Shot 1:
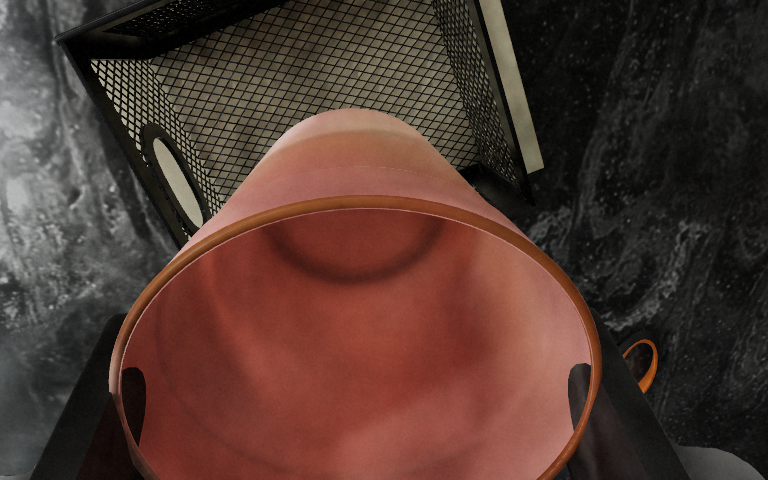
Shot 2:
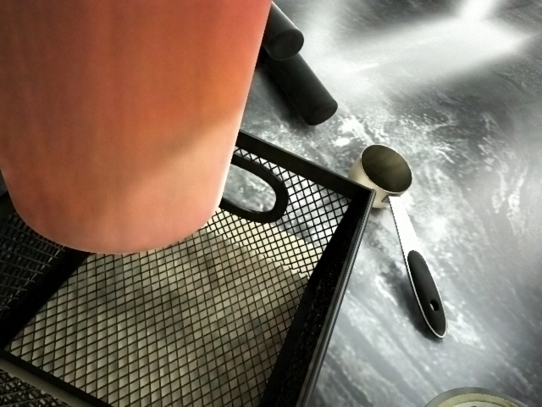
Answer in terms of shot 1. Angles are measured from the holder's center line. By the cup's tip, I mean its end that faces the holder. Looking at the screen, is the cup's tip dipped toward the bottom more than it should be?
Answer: No
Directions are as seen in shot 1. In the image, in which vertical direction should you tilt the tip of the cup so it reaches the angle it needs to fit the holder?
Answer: Down
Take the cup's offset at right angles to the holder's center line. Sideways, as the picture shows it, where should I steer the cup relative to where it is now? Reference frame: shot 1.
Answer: Further left
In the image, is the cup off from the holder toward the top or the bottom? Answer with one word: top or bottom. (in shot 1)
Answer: bottom
